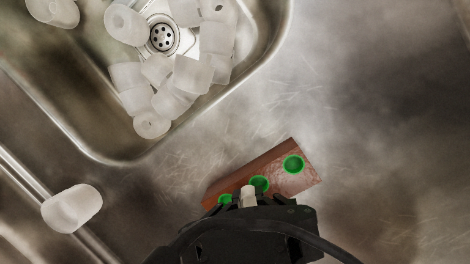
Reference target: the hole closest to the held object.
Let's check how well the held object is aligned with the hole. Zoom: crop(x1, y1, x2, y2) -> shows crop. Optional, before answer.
crop(190, 140, 290, 240)
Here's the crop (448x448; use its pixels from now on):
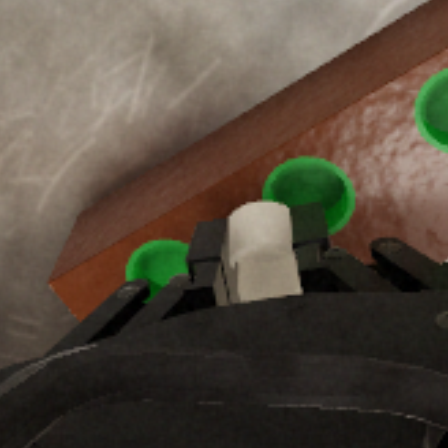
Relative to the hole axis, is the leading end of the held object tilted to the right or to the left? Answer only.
Left
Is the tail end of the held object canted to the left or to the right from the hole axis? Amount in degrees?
5° right
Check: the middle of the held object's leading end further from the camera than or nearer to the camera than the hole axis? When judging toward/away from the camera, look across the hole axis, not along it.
Further
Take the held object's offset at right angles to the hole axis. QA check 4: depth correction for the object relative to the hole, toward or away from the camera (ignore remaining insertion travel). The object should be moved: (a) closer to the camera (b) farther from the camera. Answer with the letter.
a
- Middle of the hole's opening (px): x=308, y=198
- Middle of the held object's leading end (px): x=263, y=230
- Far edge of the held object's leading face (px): x=263, y=261
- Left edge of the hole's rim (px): x=268, y=197
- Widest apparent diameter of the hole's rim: 80 px
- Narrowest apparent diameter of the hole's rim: 70 px
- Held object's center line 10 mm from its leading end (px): x=265, y=262
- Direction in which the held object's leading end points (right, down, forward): [0.02, -0.39, 0.92]
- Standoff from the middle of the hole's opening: 10.4 mm
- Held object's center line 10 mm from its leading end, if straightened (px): x=261, y=256
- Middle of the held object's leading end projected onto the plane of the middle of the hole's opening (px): x=264, y=205
